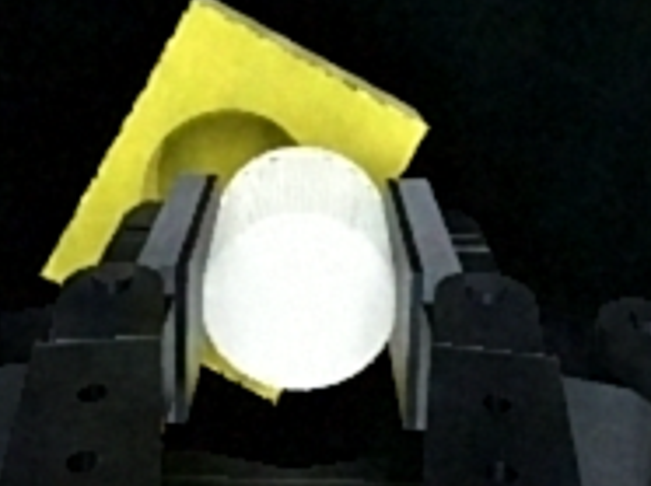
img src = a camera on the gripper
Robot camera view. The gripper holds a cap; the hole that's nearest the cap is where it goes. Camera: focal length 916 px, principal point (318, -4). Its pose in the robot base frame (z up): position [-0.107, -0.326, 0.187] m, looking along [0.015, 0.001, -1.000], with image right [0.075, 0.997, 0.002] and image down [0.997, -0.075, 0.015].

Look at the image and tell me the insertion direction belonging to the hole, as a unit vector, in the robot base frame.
[0.00, 0.00, -1.00]
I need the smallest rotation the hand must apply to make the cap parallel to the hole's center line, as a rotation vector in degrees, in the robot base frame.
[-1, -12, 0]
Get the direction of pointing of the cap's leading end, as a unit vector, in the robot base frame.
[-0.21, 0.01, -0.98]
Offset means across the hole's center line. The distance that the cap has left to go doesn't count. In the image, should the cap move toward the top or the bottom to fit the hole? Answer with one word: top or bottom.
top
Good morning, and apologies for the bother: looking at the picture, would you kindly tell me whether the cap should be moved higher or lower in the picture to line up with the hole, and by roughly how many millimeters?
Higher, by 3.7 mm
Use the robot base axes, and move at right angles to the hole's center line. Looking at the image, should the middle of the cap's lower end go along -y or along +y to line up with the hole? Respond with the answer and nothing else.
-y
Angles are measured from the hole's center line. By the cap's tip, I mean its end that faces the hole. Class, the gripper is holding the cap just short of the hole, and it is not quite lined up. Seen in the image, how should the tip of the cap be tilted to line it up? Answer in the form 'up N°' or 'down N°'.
down 12°
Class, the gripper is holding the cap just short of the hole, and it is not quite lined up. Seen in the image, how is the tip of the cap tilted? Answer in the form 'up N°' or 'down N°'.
up 12°
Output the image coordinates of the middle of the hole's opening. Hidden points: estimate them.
(228, 196)
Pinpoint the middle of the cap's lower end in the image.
(301, 225)
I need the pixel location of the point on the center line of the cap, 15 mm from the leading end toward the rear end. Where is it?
(300, 270)
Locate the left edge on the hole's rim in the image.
(141, 196)
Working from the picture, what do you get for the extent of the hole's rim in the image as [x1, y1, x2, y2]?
[141, 109, 316, 282]
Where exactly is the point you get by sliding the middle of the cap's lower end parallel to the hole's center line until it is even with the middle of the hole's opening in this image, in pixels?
(302, 216)
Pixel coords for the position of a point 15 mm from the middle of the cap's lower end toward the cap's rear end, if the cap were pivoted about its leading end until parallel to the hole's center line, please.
(299, 250)
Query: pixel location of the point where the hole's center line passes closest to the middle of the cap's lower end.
(225, 203)
